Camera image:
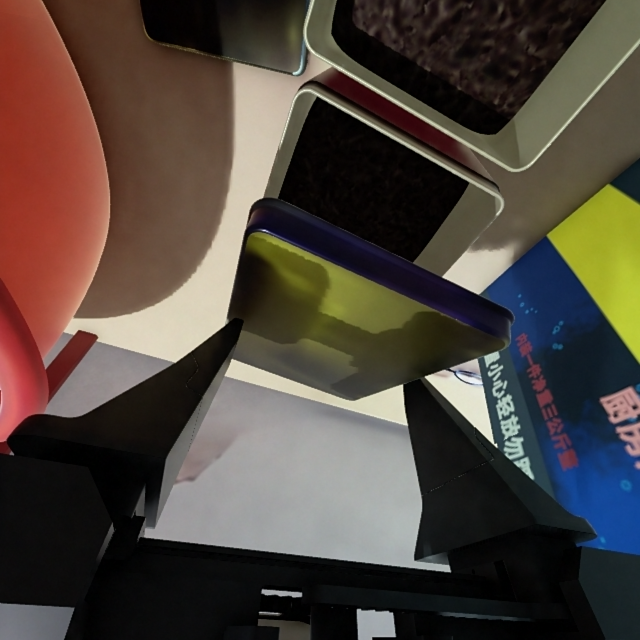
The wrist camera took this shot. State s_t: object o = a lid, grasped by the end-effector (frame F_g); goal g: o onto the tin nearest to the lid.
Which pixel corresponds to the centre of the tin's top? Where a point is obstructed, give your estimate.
(338, 270)
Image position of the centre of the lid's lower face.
(328, 330)
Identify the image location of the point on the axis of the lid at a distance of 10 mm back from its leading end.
(323, 349)
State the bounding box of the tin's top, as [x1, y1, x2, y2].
[226, 78, 513, 368]
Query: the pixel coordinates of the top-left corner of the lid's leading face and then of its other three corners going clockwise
(256, 184), (526, 315), (356, 387), (222, 338)
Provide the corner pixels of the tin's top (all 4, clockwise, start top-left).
(297, 78), (513, 200), (359, 368), (226, 314)
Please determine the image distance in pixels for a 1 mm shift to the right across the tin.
2.0
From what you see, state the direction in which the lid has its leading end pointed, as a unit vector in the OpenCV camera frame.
[0.24, -0.85, 0.47]
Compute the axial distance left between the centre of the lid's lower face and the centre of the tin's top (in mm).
24.1
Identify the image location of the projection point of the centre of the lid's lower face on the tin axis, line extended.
(332, 300)
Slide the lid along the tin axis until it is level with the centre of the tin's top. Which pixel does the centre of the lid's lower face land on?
(333, 299)
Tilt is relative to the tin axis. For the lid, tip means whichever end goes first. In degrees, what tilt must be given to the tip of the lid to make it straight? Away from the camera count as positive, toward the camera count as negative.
+18.2°
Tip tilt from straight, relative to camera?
18.2° toward the camera.
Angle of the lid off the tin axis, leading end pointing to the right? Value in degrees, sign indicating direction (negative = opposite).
3.9
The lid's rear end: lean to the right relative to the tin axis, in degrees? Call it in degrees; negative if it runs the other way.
-3.9
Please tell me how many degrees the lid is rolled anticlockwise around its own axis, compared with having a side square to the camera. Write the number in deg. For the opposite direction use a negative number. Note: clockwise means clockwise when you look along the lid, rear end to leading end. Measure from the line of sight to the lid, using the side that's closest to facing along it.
-15.2
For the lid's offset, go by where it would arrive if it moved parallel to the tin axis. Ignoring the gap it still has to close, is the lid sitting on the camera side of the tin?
No
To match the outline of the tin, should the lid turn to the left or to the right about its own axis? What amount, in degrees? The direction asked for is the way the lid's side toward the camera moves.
0.7 deg left
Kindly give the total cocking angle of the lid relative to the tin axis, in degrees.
18.6
